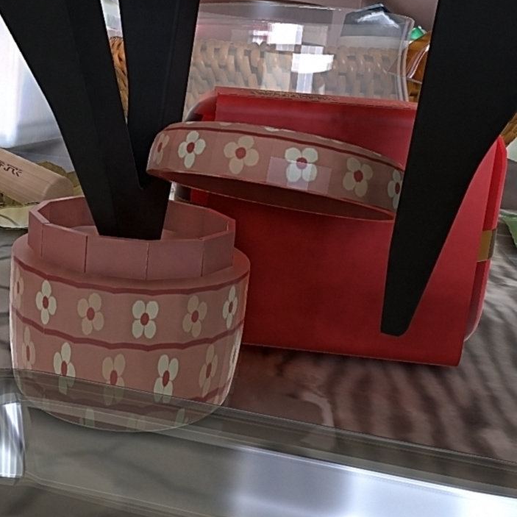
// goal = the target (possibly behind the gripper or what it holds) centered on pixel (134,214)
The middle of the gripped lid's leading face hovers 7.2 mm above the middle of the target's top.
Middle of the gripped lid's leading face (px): (272, 197)
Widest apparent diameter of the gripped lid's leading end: 267 px
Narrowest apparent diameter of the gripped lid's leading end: 21 px
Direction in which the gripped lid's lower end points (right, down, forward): [-0.20, 0.98, -0.05]
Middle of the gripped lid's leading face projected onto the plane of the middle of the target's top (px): (268, 236)
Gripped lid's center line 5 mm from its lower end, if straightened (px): (275, 168)

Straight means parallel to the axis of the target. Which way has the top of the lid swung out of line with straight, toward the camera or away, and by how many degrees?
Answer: Away from the camera, 14°

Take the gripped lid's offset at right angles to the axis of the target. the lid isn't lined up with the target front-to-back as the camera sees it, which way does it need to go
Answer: back, away from the camera
